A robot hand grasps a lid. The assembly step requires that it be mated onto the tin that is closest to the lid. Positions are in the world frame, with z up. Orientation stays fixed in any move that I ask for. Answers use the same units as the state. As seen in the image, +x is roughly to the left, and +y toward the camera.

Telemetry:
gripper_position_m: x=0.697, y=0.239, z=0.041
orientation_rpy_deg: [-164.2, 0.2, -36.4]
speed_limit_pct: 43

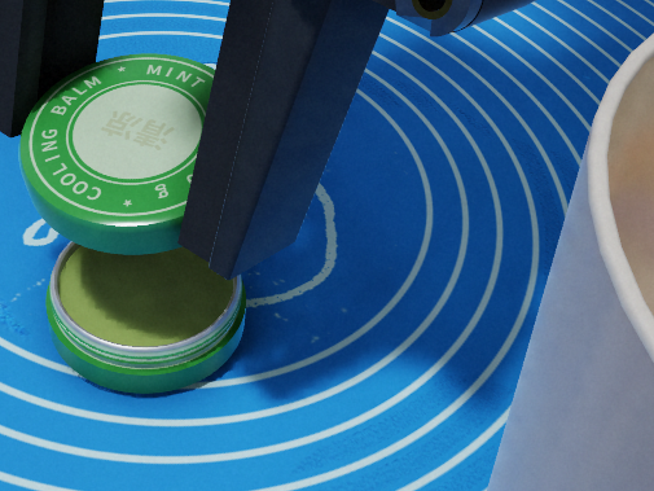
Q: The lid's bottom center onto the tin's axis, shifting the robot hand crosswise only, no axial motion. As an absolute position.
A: x=0.697, y=0.244, z=0.041
